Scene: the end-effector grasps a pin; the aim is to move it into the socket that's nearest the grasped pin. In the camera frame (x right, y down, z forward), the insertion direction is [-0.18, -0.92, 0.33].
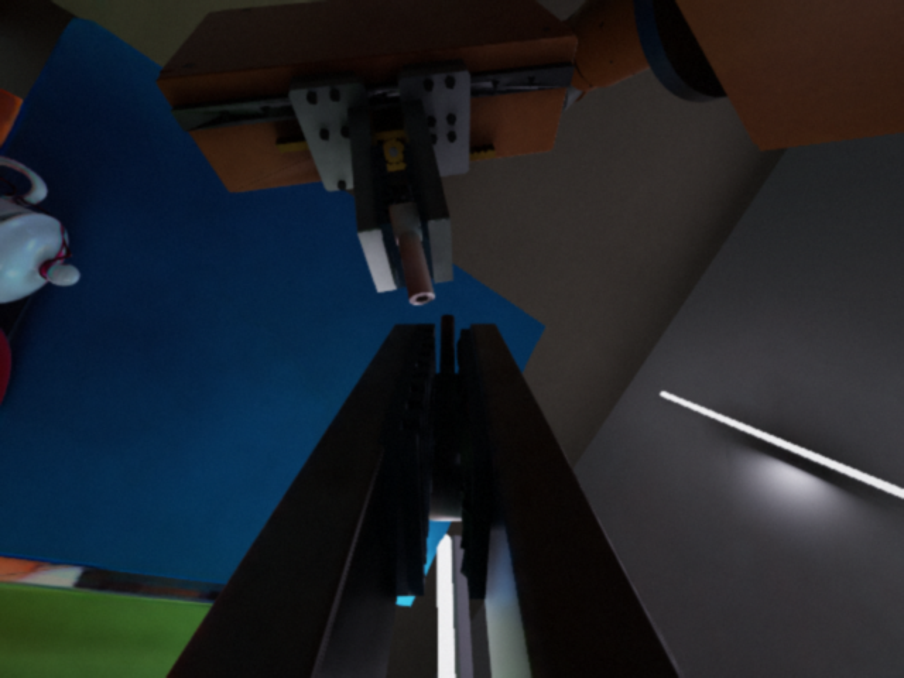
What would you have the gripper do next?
Swing the pin's rear end 11 degrees right and 2 degrees farther from the camera, pivoting on its leading end. Move the pin 5.3 mm left. Then slide it straight in.

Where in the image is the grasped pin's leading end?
[447, 316]

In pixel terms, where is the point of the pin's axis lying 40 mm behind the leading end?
[445, 503]

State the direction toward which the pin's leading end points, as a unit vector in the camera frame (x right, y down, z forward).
[0.00, -0.93, 0.37]

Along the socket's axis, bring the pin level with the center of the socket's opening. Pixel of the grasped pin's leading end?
[443, 294]

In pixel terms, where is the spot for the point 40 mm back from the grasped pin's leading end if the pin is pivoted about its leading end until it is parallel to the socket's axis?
[483, 498]
